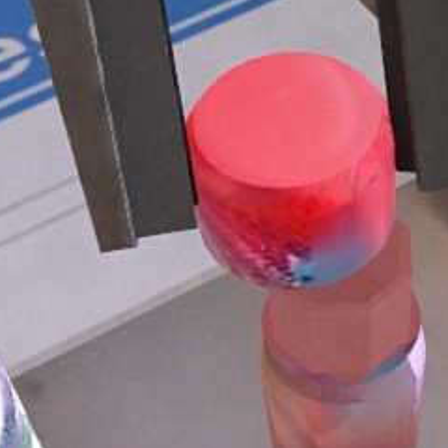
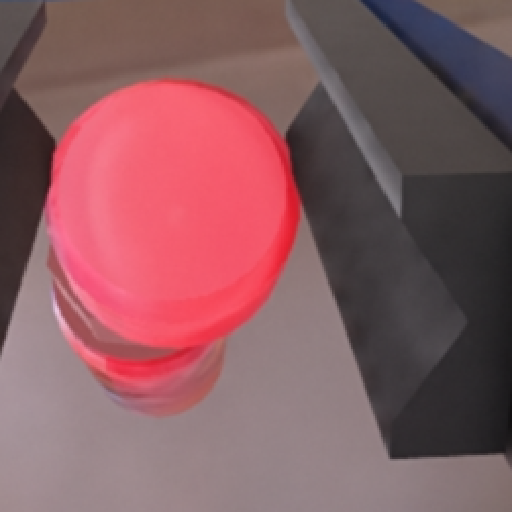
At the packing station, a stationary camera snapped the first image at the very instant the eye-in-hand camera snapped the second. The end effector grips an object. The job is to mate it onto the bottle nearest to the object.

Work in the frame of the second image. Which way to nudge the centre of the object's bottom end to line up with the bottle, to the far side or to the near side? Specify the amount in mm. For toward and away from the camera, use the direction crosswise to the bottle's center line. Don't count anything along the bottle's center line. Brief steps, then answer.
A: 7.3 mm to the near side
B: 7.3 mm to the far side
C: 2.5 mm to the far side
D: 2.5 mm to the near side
The second image: lower end at (174, 235), bottle at (132, 241)
The first image: lower end at (296, 212), bottle at (338, 252)
Let g be the gap along the axis, d the offset away from the second image's camera, and s the offset to the right in the second image
s ≈ 5.6 mm
In the second image it looks -0.4 mm out along the axis: 0.27 g + 0.96 d - 0.07 s = -0.4
In the first image it looks 6.1 mm out along the axis: 0.62 g - 0.76 d - 0.22 s = 6.1
Solving: g = 8.8 mm, d = -2.5 mm
Answer: C
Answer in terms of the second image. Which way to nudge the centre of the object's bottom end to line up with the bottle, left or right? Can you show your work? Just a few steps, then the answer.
Lower end at (174, 235), bottle at (132, 241)
Gap along the axis ≈ 8.8 mm
Pushed straight on, it lands at (176, 252)
Its miss has a component of 41.1 px right
Scale that way ≈ 7.4 px/mm
Offset = 41.1 / 7.4 = 5.6 mm
Answer: Left
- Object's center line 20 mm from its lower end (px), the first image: (286, 113)
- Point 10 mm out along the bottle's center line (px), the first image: (337, 209)
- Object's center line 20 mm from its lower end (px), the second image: (172, 186)
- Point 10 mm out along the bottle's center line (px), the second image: (127, 220)
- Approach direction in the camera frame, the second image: [-0.03, 0.33, 0.94]
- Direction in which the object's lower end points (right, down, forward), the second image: [-0.05, 0.32, 0.95]
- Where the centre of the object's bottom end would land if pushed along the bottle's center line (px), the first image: (299, 249)
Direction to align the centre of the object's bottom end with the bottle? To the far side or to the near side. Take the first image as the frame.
Near side
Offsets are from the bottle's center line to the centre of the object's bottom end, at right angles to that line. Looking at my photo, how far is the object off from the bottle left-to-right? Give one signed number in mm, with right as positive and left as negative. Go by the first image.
-6.0 mm
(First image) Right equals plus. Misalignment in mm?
-6.0 mm
